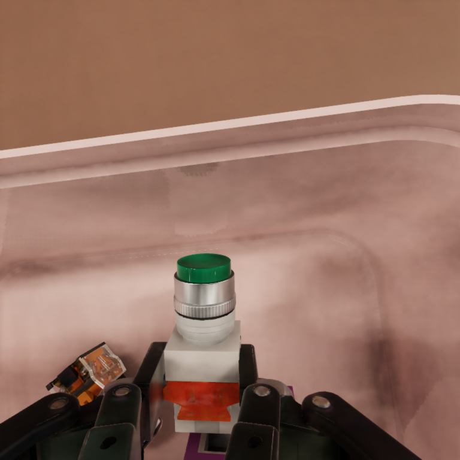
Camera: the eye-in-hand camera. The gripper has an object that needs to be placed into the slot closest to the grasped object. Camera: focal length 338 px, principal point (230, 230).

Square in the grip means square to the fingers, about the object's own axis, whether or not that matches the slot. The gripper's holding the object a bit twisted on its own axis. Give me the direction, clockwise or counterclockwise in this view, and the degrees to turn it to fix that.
Counterclockwise, 3°
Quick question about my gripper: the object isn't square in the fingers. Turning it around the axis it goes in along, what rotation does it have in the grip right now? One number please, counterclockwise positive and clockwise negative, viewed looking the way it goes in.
-3°
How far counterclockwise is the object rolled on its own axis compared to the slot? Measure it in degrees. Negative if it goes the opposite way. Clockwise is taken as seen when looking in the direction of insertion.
1
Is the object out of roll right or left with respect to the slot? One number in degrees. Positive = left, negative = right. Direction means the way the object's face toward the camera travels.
-1
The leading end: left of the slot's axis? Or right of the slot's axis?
left
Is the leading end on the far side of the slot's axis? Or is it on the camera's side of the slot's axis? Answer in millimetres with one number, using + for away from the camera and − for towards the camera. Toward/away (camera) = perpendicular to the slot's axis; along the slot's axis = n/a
-3
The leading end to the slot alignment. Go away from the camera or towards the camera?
away
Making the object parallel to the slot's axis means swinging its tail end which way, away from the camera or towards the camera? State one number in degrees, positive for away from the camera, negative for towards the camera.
0
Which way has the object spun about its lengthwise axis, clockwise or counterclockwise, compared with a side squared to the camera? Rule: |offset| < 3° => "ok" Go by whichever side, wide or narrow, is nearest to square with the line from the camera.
clockwise
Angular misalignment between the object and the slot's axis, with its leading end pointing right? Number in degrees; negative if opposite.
1
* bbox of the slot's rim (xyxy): [203, 426, 276, 455]
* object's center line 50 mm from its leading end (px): (205, 329)
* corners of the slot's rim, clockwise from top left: (208, 426), (275, 430), (276, 455), (203, 450)
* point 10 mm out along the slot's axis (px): (241, 423)
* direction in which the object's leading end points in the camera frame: [0.01, 0.98, 0.20]
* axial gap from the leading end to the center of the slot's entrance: 11 mm
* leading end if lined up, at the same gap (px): (241, 420)
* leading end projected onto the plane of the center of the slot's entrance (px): (208, 445)
